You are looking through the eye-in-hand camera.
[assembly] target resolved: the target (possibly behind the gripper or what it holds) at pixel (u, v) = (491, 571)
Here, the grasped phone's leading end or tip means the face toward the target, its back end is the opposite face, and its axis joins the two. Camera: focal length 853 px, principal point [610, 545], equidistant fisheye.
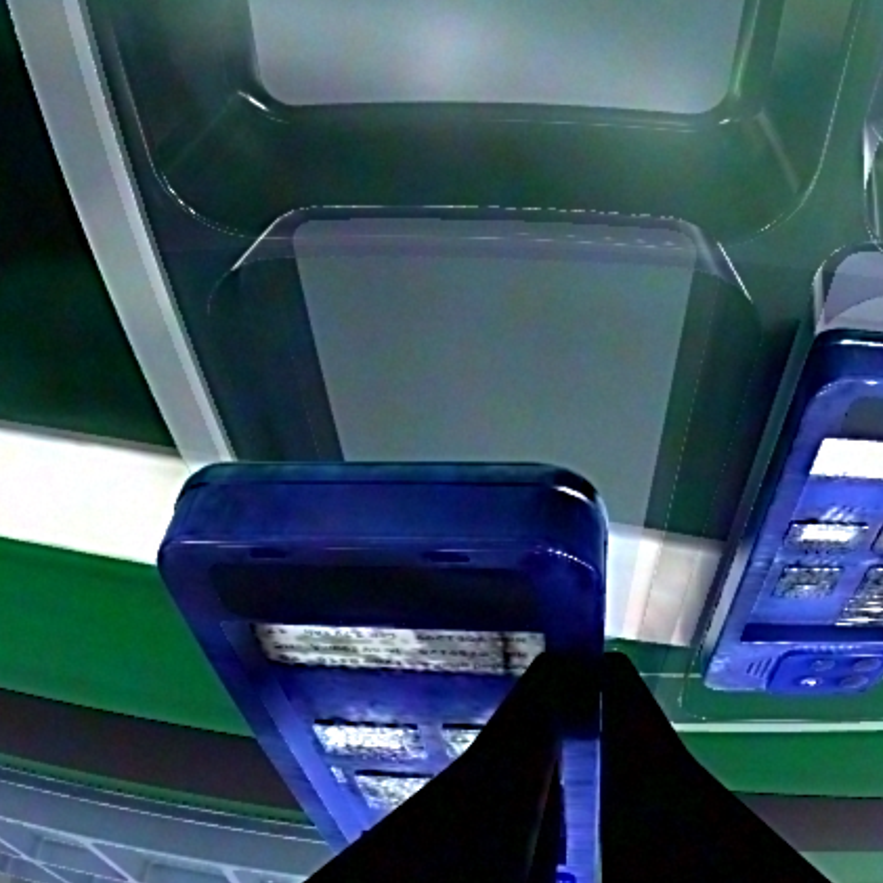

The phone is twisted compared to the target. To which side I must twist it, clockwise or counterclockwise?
Clockwise
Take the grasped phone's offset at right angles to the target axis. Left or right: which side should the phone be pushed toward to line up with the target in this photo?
right
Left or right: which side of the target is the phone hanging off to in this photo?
left
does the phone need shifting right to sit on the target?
yes
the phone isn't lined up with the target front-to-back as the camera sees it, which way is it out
forward, toward the camera
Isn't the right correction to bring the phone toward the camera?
No
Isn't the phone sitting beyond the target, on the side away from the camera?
No
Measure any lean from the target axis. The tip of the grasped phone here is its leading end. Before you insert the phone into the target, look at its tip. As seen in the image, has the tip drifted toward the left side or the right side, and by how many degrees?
The right side, 2 degrees
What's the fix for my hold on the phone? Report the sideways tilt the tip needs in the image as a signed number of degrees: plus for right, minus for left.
-2°
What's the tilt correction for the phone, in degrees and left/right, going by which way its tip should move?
2° left
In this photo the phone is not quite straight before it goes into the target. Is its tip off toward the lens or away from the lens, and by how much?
Away from the lens, 8°
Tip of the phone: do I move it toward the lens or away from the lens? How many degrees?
Toward the lens, 8°
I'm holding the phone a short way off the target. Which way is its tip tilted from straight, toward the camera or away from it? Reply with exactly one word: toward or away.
away
